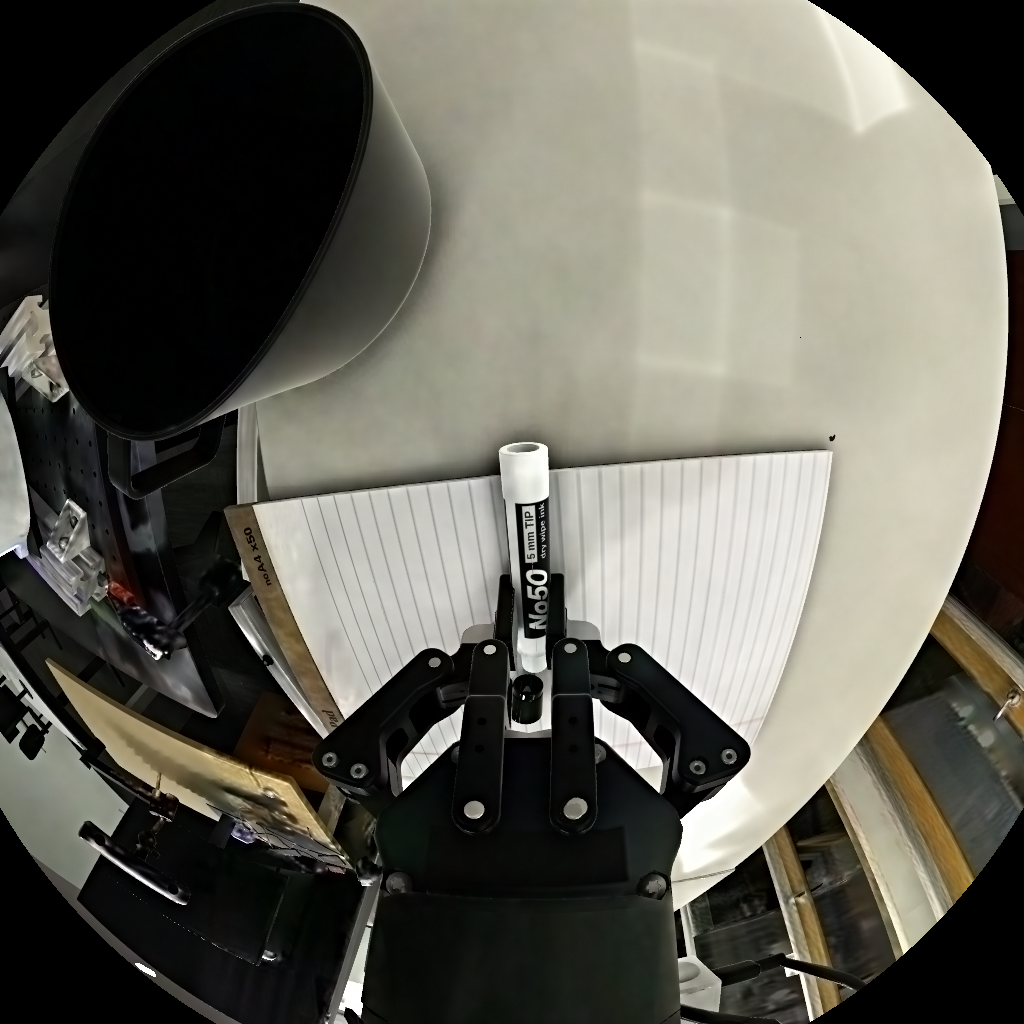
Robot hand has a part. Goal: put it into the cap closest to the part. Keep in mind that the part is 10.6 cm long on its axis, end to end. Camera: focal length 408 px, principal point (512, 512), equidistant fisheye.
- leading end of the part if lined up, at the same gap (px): (529, 666)
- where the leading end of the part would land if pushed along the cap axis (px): (533, 682)
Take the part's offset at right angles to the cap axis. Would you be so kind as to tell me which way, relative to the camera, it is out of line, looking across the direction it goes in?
Away from the camera
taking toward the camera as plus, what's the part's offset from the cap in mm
-1.9 mm
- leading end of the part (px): (534, 664)
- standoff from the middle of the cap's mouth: 12.9 mm
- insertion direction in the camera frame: [-0.04, 0.92, 0.38]
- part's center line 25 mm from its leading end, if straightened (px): (538, 624)
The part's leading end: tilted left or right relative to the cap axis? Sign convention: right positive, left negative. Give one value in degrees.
6
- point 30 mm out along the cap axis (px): (532, 639)
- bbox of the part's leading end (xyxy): [522, 655, 547, 672]
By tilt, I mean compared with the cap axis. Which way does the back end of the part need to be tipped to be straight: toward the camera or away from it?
The back end needs to be tipped away from the camera.
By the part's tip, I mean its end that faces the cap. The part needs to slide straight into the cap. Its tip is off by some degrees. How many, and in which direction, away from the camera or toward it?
2 degrees, away from the camera.
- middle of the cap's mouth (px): (528, 684)
